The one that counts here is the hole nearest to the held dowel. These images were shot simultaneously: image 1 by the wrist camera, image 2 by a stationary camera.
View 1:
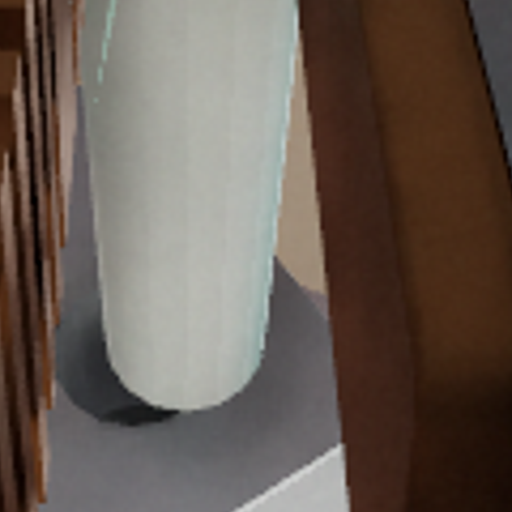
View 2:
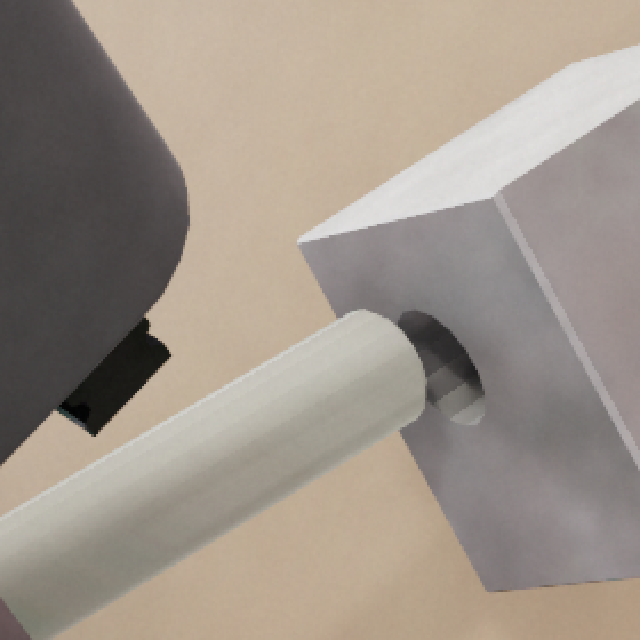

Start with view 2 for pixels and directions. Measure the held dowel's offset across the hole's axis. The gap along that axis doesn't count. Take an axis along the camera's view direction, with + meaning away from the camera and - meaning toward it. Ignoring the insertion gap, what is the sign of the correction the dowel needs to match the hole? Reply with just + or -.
-
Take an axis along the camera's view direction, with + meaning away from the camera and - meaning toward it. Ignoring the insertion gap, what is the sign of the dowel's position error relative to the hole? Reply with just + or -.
+
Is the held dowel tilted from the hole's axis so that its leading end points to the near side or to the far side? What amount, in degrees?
2° to the far side
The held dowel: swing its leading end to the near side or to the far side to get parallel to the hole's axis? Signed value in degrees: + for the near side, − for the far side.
+2
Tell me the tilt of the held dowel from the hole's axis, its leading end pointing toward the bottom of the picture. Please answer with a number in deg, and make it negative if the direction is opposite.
+2
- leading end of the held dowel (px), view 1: [185, 343]
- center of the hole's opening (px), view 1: [133, 352]
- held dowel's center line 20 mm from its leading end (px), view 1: [186, 210]
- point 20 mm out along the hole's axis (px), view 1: [123, 206]
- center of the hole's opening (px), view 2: [440, 368]
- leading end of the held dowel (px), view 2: [393, 360]
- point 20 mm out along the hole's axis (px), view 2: [261, 487]
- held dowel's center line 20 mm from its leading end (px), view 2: [210, 468]
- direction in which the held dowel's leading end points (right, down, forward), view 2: [0.75, -0.43, 0.50]
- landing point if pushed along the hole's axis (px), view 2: [412, 347]
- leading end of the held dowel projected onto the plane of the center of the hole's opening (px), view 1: [185, 357]
